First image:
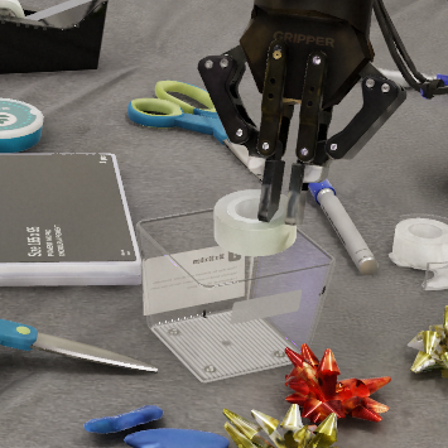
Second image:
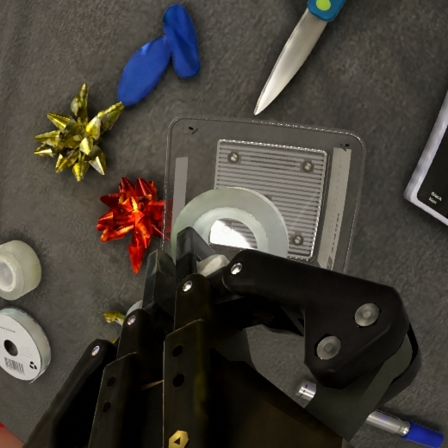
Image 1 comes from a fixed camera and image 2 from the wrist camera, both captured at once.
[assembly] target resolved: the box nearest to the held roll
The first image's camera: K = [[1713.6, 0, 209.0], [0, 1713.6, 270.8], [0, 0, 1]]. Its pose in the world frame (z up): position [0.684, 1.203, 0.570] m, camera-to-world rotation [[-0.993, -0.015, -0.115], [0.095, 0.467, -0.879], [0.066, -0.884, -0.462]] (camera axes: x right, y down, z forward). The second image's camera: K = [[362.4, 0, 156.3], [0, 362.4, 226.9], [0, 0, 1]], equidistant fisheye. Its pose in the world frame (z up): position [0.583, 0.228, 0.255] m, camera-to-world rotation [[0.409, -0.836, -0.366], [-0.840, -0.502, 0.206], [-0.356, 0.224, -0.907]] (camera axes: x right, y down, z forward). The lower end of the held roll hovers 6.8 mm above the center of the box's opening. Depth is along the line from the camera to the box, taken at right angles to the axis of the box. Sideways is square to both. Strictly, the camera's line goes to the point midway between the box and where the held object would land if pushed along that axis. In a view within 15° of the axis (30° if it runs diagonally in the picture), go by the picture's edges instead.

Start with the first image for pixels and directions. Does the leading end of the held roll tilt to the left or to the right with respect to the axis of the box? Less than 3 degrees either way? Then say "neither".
Right
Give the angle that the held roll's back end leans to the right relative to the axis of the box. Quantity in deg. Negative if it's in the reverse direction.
-4
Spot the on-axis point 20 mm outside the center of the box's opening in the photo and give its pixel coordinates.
[237, 213]
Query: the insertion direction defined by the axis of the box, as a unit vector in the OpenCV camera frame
[-0.07, 0.88, 0.46]
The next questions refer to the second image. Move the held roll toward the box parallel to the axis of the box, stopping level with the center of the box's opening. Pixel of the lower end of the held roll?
[236, 237]
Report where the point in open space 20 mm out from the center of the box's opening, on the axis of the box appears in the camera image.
[252, 231]
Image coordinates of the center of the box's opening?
[256, 221]
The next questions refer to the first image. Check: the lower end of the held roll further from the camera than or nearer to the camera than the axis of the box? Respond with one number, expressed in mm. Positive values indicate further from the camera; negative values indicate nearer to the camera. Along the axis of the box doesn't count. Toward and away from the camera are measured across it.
-3
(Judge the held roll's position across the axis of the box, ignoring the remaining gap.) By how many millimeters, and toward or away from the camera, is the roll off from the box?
3 mm toward the camera.
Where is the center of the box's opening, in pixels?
[234, 241]
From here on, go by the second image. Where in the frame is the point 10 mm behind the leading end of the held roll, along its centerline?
[231, 244]
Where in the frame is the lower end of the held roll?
[234, 241]
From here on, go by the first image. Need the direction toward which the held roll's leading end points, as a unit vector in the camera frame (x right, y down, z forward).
[0.01, 0.85, 0.52]
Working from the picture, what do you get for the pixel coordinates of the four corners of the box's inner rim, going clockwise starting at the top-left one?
[135, 222], [262, 200], [336, 261], [203, 286]
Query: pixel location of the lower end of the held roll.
[255, 235]
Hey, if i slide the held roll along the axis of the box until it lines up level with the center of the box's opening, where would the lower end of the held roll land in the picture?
[254, 245]
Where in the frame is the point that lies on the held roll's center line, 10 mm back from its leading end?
[255, 222]
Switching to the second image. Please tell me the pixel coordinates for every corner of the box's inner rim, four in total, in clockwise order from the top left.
[171, 117], [363, 137], [330, 322], [160, 291]
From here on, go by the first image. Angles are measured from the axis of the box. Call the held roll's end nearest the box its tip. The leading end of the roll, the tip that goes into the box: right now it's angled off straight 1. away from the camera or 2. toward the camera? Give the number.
1
